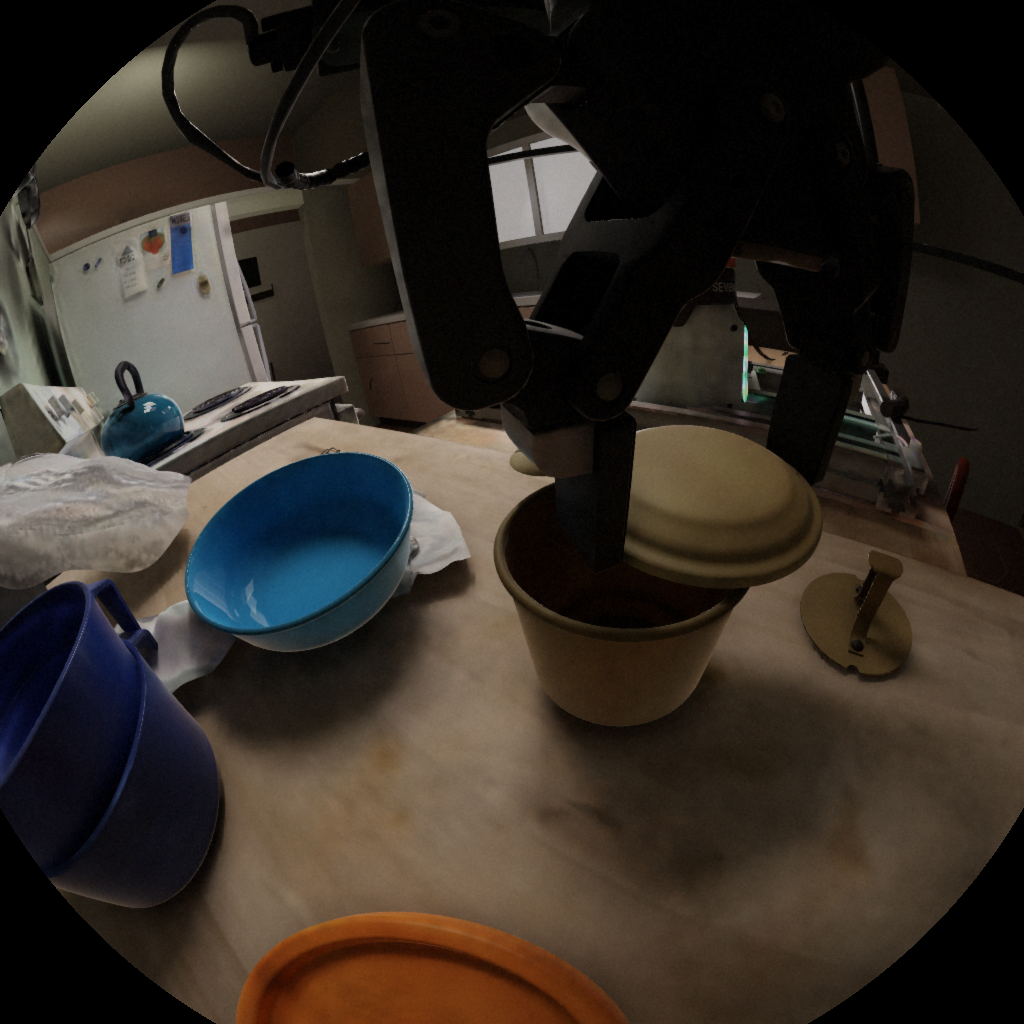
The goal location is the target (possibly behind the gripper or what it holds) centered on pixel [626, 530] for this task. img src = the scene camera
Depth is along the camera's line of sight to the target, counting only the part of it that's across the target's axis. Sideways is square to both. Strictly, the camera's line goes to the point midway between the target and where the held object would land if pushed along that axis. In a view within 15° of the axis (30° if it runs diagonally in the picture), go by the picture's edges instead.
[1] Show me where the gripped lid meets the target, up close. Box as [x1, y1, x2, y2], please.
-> [430, 190, 1000, 760]
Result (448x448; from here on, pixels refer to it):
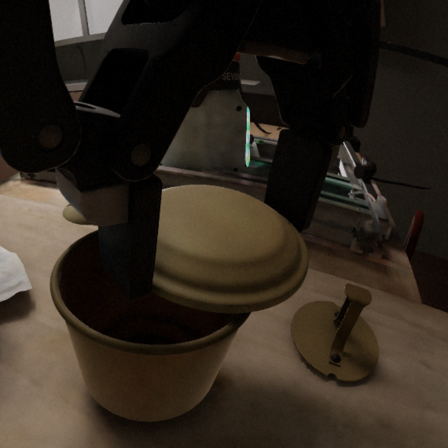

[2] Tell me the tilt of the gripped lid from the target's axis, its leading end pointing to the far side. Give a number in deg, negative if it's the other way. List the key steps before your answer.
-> If it were straight, the gripped lid would be seen about 60° from end-on
It's seen about 57° from end-on
Its upper end leans 60 - 57 = 3° to the near side, so its leading end points to the far side
Answer: 3

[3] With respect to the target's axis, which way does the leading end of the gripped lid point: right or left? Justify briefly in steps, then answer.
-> Leading end at [211, 237]
10 mm back along its center line: [215, 213]
If it were straight, that would be at [214, 212]
The difference has a component of 1.2 px right
At about 2.77 px/mm, that's 1.2 / 2.77 = 0.4 mm
Its upper end leans asin(0.4 / 10) = 2° that way, so its leading end points left
Answer: left

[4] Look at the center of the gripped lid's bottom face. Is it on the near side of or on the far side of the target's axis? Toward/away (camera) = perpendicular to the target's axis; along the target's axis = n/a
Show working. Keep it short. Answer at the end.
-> Leading end at [211, 237], target at [154, 267]
Gap along the axis ≈ 3.5 mm
Pushed straight on, it lands at [210, 245]
Its miss has a component of 26.8 px to the far side
Scale that way ≈ 1.59 px/mm
Offset = 26.8 / 1.59 = 16.9 mm
Answer: far side
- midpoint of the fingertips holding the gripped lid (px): [216, 264]
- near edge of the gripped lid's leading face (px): [212, 312]
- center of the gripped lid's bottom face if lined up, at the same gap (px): [154, 259]
